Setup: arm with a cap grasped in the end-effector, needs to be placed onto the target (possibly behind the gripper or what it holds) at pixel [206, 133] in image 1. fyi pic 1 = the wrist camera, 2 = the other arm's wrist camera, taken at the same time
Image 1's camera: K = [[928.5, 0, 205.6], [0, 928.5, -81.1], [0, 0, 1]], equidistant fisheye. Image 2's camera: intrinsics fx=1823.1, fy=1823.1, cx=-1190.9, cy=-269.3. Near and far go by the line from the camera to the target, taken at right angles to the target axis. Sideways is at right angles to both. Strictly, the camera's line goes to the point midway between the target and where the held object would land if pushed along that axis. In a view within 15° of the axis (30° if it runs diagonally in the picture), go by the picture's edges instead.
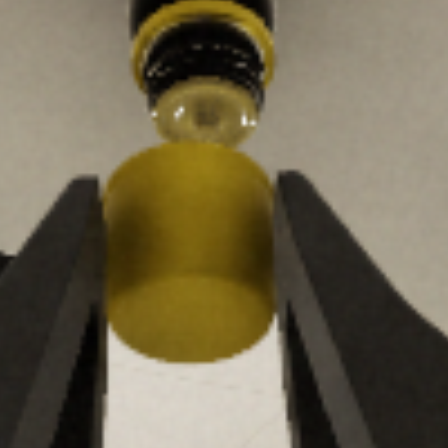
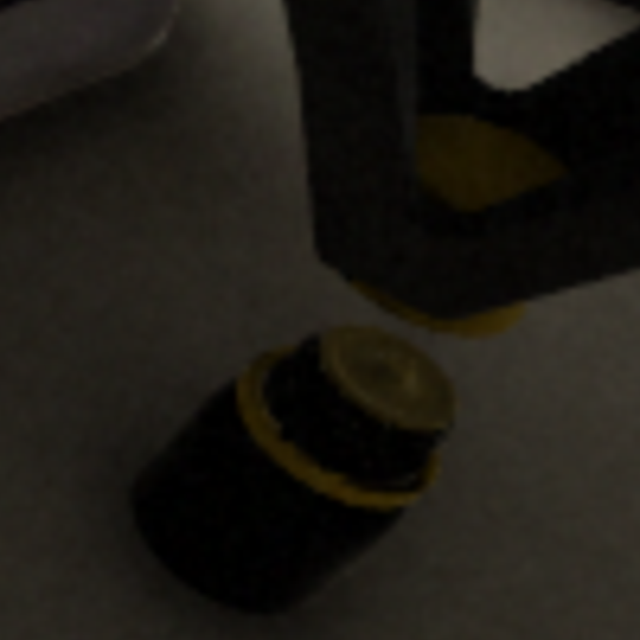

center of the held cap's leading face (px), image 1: (189, 202)
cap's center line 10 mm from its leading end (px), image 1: (190, 262)
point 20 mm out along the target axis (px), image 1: (210, 241)
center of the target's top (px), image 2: (401, 362)
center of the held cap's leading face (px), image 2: (416, 264)
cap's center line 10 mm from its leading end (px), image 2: (456, 216)
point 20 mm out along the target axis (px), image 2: (489, 278)
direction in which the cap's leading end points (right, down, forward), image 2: [0.04, 0.78, 0.62]
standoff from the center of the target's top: 19 mm
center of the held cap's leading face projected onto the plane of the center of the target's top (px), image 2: (339, 342)
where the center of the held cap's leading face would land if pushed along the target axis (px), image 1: (187, 101)
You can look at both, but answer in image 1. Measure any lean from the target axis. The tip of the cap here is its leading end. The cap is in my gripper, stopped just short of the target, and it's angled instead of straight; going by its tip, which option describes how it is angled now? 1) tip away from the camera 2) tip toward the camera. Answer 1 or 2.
1
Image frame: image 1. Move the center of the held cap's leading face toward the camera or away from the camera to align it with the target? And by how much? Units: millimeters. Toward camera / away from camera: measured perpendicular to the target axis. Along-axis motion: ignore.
away, 7 mm
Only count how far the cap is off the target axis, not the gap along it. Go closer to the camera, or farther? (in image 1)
Farther.
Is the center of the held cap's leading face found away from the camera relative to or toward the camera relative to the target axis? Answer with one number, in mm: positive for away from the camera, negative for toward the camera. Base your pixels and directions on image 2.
-4
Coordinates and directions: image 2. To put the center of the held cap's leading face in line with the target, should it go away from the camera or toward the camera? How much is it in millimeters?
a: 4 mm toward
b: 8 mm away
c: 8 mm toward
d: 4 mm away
d
